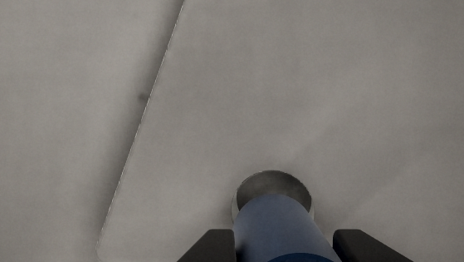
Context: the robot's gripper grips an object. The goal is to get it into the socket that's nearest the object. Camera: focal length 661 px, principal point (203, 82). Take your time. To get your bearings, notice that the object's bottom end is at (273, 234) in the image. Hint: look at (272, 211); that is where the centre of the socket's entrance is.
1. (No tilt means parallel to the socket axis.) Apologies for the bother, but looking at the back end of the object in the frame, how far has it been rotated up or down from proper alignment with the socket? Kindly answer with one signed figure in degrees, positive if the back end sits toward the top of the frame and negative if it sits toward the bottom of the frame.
+3°
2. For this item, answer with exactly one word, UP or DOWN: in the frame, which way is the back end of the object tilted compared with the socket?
UP
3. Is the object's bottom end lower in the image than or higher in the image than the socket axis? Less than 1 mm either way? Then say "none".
lower
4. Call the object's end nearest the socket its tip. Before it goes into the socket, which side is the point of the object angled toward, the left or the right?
It's angled toward the left.
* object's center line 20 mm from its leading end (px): (281, 258)
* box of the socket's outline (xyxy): [231, 170, 313, 252]
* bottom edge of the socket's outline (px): (272, 252)
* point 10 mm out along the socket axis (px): (271, 222)
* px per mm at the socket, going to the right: 4.9
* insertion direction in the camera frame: [0.13, -0.02, 0.99]
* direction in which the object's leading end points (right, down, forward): [0.04, 0.03, 1.00]
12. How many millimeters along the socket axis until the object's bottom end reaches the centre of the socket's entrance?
Can't tell exactly from nearly end-on: roughly 0 to 13 mm. A side view would settle it.
